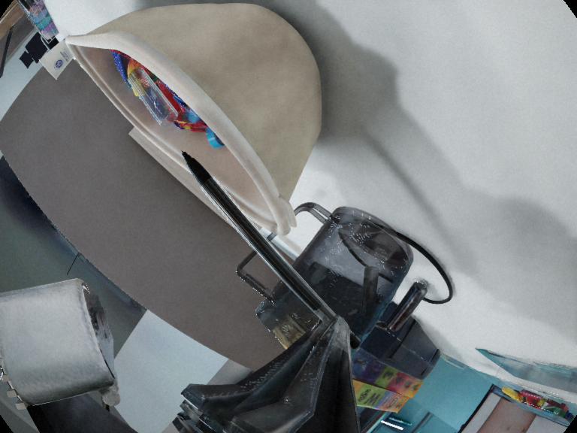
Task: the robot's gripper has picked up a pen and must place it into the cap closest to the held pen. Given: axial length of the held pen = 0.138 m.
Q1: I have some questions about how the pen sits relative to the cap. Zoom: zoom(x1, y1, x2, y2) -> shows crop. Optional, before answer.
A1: zoom(100, 100, 220, 220)
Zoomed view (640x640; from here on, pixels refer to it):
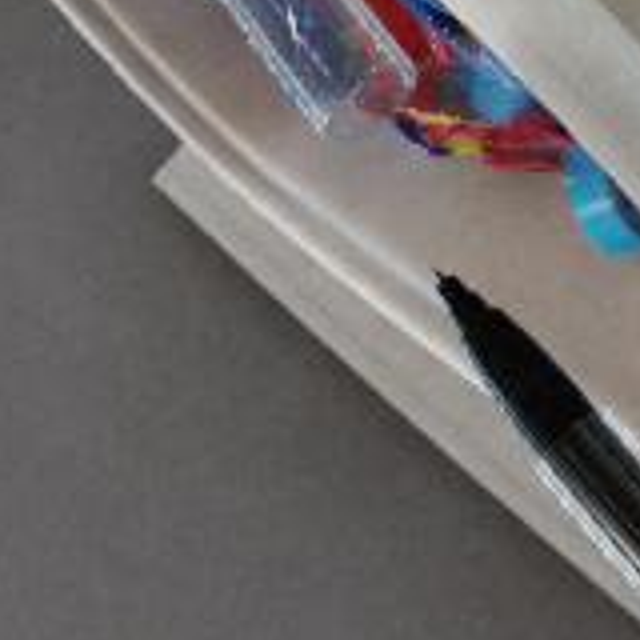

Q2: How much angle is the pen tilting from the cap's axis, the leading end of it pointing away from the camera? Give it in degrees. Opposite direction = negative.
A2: 0

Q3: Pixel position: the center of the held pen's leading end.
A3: (432, 266)

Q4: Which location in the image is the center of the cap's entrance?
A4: (370, 104)

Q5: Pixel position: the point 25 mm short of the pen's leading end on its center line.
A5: (610, 484)

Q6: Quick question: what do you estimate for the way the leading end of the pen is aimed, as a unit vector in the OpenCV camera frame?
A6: [-0.63, -0.75, -0.17]

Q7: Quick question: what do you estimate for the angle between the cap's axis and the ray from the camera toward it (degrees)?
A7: 64 degrees

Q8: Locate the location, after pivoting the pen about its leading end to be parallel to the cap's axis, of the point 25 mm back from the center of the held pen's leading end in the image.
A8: (608, 486)

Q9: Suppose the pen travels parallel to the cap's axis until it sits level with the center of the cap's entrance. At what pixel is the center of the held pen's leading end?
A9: (332, 135)
